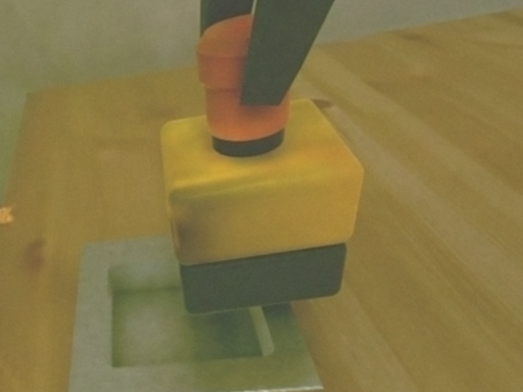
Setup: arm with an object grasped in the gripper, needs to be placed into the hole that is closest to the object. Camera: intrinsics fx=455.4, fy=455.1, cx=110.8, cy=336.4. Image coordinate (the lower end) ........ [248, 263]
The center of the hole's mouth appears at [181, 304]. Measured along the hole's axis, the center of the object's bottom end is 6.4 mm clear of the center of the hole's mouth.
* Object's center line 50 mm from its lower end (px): [247, 174]
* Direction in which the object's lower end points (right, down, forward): [0.22, 0.70, 0.68]
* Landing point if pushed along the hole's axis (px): [247, 273]
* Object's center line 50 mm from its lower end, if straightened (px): [257, 173]
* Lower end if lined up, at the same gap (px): [180, 294]
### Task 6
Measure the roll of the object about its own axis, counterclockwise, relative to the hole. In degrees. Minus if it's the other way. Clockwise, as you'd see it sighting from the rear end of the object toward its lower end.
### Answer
-1
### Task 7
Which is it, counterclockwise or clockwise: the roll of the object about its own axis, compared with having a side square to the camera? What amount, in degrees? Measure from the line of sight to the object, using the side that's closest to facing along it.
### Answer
Counterclockwise, 9 deg
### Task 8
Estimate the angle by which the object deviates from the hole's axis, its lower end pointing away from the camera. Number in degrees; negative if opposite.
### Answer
-1
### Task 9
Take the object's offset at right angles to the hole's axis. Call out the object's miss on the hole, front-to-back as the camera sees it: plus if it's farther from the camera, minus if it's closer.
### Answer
+25.5 mm
